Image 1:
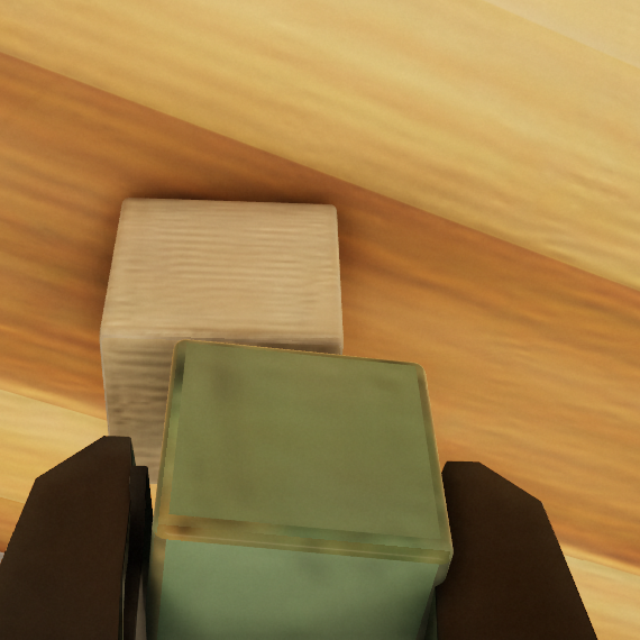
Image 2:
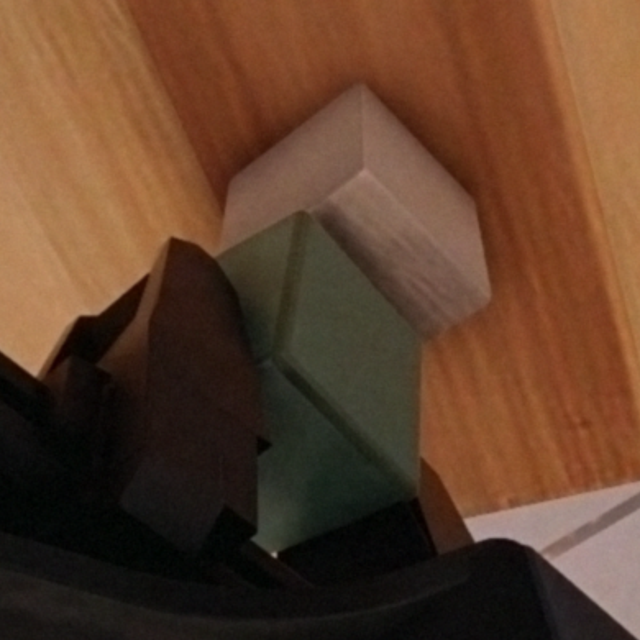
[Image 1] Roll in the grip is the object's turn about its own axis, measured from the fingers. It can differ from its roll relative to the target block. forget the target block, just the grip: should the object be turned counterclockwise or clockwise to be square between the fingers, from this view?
counterclockwise
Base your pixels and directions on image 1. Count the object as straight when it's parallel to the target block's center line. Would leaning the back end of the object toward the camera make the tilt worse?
Yes
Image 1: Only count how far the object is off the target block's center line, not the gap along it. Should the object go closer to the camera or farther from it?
Farther
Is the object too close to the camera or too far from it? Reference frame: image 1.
Too close
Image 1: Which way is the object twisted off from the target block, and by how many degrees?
Clockwise, 5°
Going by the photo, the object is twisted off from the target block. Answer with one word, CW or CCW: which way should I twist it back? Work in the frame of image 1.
CCW
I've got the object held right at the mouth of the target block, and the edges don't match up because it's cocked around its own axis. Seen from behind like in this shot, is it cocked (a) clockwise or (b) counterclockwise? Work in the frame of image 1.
a
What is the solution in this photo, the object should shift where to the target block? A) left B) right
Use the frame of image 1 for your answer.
A
